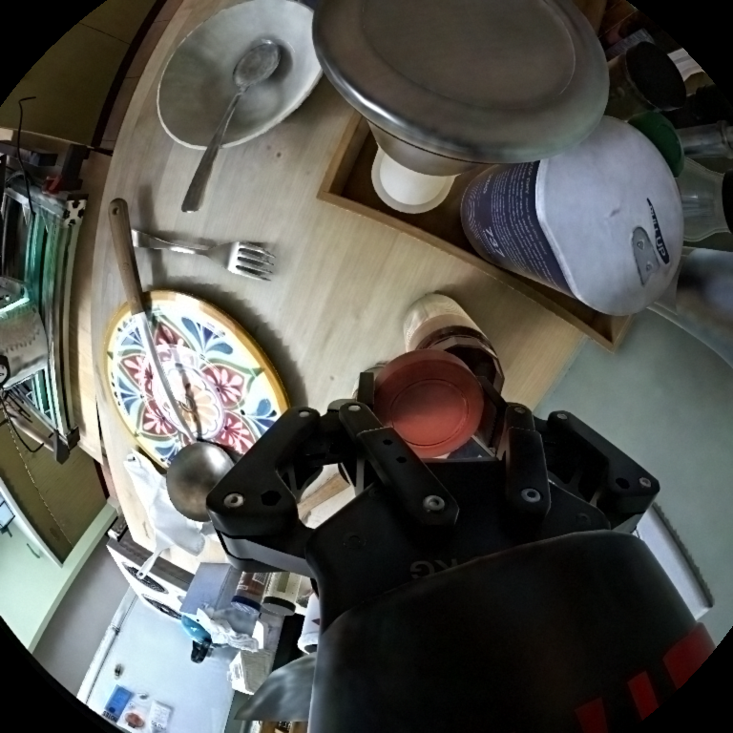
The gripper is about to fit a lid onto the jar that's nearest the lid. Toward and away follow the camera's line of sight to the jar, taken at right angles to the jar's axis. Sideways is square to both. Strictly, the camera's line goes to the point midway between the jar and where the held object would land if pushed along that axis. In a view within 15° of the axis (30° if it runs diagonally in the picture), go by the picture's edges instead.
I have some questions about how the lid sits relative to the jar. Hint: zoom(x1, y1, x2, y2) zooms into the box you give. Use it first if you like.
zoom(300, 300, 580, 580)
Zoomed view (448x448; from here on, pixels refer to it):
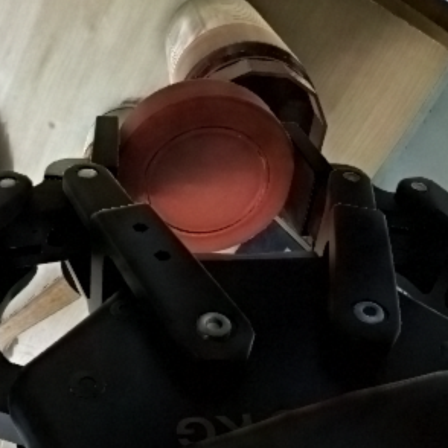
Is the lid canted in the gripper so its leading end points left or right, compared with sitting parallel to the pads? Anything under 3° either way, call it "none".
none
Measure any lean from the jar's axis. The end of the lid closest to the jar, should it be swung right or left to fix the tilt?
It should be swung right.
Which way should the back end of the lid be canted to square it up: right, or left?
It should be canted left.
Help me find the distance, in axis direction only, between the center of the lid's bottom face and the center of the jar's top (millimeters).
9 mm
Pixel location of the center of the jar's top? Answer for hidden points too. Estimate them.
x=258, y=138
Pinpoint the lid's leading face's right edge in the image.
x=280, y=131
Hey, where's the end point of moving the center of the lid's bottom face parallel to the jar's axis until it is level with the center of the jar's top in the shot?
x=196, y=145
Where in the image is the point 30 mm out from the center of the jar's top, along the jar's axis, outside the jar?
x=278, y=189
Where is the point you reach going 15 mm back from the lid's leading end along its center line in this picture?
x=206, y=185
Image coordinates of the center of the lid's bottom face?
x=198, y=159
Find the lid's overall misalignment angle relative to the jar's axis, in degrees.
4°
